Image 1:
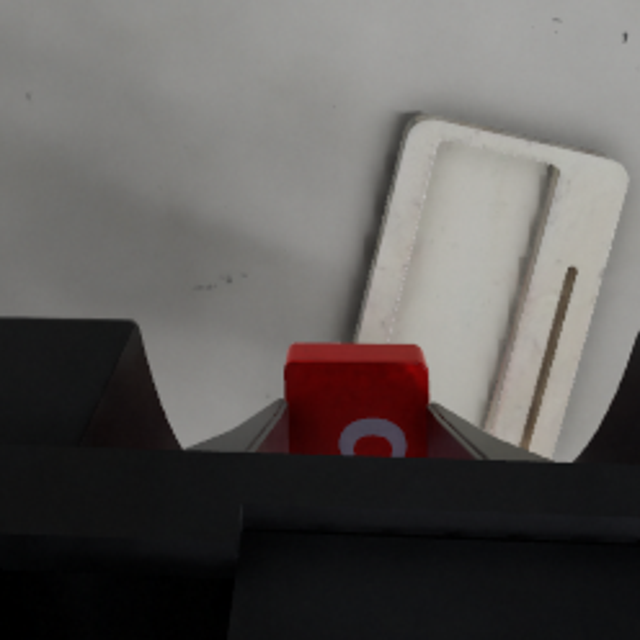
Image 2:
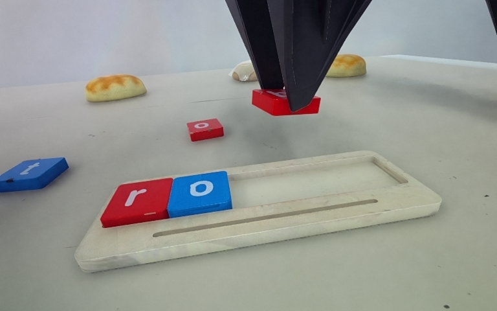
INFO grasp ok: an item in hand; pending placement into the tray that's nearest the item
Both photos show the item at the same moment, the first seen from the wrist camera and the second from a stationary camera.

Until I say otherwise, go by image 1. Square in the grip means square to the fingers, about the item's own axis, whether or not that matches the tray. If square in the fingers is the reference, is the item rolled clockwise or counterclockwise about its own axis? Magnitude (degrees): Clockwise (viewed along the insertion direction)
Counterclockwise, 0.9 deg
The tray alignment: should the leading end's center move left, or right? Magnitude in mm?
Right, 28 mm
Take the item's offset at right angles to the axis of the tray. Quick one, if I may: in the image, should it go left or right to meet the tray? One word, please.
right
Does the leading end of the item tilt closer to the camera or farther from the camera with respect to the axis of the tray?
Farther
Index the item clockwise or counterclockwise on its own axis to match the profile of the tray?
Clockwise
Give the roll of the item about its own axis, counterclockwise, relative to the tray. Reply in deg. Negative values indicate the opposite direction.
14.0
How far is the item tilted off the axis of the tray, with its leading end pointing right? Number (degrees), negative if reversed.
-1.4
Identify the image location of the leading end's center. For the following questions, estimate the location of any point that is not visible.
(356, 412)
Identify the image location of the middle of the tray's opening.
(455, 326)
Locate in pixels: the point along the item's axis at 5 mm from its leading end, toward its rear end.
(357, 425)
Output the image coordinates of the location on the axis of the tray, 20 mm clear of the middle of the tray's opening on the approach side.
(469, 369)
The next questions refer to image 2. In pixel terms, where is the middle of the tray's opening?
(309, 178)
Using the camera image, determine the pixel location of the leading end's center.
(283, 108)
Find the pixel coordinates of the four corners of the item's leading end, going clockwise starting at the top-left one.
(250, 103), (291, 102), (320, 113), (273, 116)
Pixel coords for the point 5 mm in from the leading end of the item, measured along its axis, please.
(284, 100)
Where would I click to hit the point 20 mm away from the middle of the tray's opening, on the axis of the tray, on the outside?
(310, 148)
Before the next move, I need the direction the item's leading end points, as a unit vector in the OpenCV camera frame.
[-0.05, 0.91, 0.41]
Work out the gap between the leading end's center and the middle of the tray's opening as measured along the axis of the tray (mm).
36 mm
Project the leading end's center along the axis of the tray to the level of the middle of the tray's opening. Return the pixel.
(283, 159)
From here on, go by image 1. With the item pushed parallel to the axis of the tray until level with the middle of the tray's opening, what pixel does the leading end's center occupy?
(353, 327)
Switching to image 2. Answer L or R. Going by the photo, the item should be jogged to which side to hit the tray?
R
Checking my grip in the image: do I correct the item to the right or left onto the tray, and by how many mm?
Right, 16 mm
